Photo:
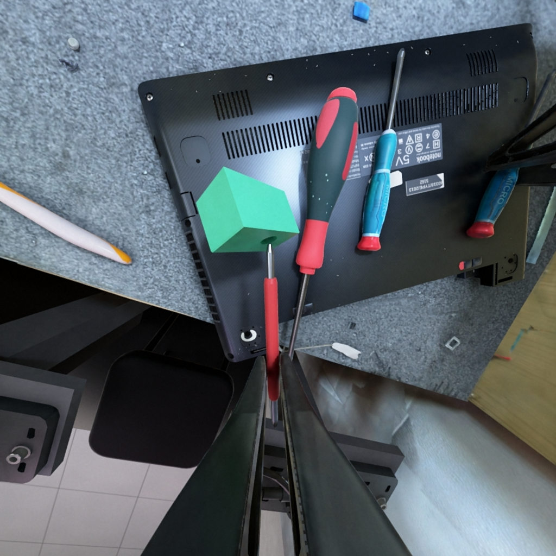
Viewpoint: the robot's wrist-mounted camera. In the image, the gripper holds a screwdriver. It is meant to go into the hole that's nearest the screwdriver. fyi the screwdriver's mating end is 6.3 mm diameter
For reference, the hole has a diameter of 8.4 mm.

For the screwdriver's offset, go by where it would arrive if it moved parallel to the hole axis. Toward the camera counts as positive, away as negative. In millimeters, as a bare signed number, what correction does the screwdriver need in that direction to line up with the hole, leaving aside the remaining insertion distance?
3.5
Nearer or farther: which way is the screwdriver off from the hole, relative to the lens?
Farther
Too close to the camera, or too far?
Too far.
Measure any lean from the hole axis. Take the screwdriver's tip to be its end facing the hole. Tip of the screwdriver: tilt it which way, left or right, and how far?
18° to the left
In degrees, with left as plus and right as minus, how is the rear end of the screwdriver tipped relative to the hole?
+18°
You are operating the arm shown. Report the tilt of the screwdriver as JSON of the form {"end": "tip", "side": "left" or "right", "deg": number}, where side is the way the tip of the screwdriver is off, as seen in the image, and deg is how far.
{"end": "tip", "side": "right", "deg": 18}
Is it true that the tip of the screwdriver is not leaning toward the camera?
No
